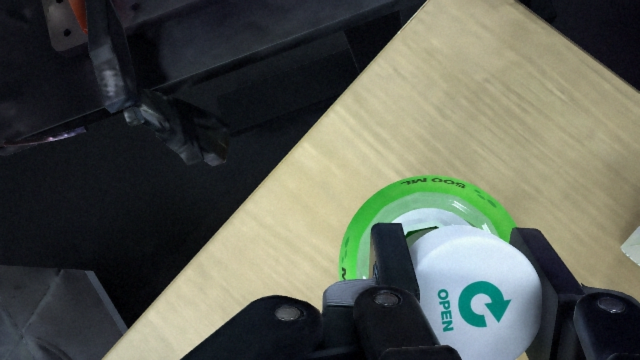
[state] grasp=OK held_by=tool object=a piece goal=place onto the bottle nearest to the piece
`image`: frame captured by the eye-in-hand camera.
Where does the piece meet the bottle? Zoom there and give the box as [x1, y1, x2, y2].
[340, 90, 610, 360]
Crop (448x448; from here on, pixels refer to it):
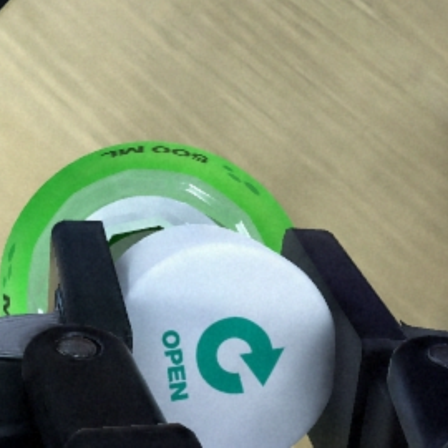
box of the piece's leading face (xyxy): [91, 223, 297, 426]

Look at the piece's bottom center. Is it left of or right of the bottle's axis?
right

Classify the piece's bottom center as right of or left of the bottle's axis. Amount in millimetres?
7.0 mm right

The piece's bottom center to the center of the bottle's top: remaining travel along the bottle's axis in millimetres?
Hard to tell when looking along the axis: probably 0 to 19 mm. A side view would help.
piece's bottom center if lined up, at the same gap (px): x=144, y=279

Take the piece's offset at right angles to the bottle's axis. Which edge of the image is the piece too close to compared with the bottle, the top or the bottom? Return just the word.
bottom

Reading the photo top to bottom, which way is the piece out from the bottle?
Toward the bottom
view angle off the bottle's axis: 3°
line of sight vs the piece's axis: 15°
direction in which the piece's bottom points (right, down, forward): [0.01, -0.03, 1.00]

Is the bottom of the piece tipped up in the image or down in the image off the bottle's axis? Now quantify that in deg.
11° up

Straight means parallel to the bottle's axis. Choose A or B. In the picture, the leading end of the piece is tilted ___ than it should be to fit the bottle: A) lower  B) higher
B
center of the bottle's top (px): x=146, y=283
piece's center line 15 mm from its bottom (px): x=216, y=346
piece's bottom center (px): x=194, y=325

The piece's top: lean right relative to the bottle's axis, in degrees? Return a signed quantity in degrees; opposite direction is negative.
10

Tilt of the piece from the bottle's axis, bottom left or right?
left
